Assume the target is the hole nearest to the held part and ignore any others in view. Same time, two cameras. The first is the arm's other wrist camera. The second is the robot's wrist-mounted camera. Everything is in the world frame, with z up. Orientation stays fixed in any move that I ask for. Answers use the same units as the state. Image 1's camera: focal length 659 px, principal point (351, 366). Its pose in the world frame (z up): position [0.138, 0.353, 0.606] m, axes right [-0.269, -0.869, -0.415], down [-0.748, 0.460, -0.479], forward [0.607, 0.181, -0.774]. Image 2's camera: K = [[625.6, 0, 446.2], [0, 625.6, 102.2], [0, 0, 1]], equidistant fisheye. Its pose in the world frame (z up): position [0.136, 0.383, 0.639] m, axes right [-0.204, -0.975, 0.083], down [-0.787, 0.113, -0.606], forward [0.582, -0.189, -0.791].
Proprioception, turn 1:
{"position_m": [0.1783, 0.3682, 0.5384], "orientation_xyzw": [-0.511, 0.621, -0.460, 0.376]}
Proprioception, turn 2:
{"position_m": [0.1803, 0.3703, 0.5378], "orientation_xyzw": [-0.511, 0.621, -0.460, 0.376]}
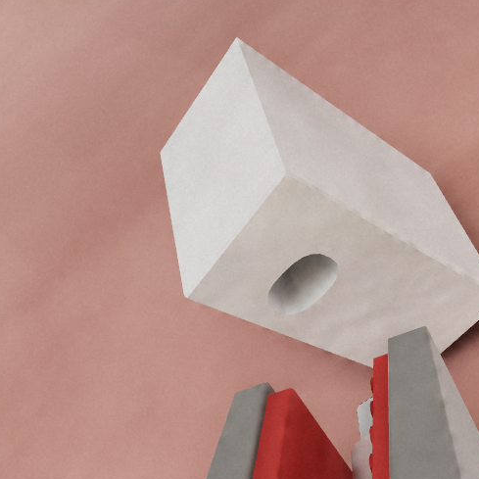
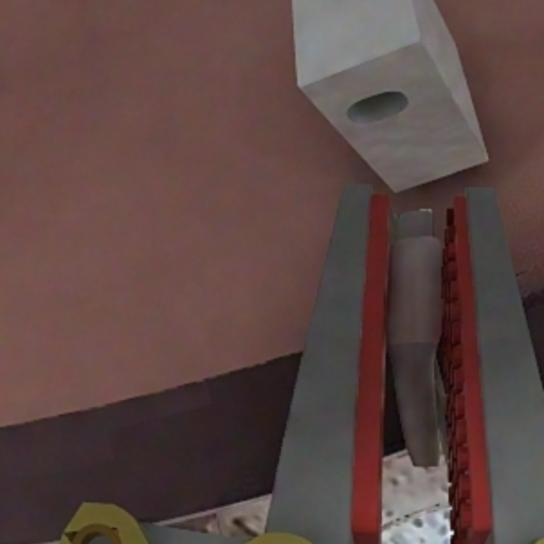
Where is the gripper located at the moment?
[0.1803, 0.3703, 0.5378]

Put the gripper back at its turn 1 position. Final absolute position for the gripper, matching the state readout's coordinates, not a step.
[0.1783, 0.3682, 0.5384]

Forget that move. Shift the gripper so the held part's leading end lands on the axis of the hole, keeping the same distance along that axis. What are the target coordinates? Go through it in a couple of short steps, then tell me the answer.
Now at [0.1803, 0.3703, 0.5378]
Move by [0.0000, 0.0040, 0.0034]
x: 0.1803 + 0.0000 = 0.1803
y: 0.3703 + 0.0040 = 0.3743
z: 0.5378 + 0.0034 = 0.5412
=> [0.1803, 0.3743, 0.5412]
